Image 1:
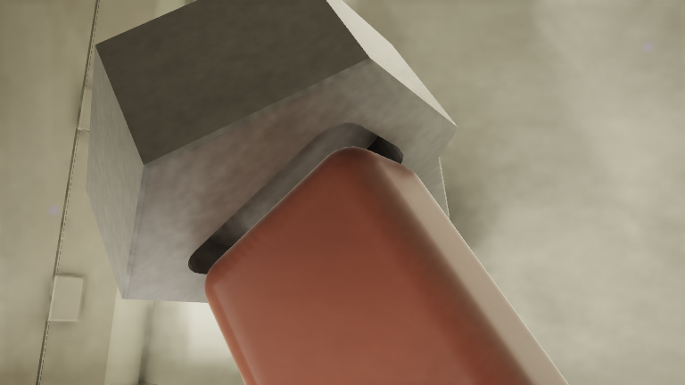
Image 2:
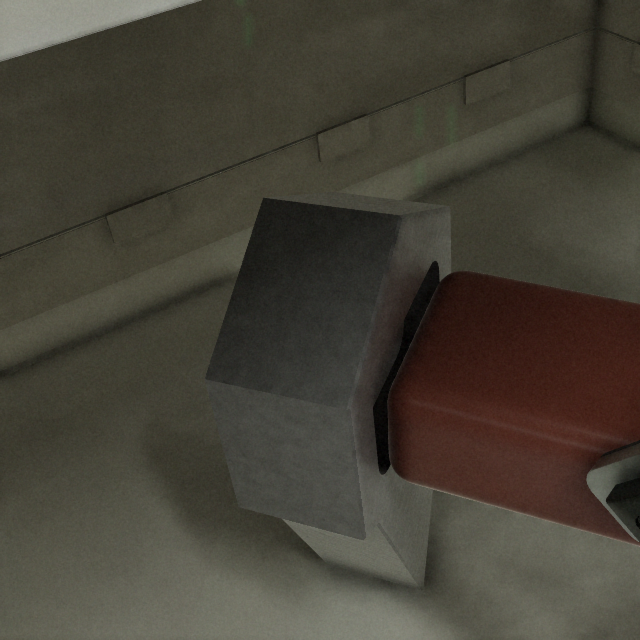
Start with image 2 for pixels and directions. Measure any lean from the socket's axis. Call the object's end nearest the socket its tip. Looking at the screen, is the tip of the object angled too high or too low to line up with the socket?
Too high
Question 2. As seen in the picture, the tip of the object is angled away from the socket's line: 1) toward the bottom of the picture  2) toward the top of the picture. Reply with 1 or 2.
2
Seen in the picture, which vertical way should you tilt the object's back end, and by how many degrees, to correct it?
Up, 2°
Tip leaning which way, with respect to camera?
Toward the camera.
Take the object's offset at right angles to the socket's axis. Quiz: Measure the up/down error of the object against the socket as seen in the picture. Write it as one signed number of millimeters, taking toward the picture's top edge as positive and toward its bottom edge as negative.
-1 mm
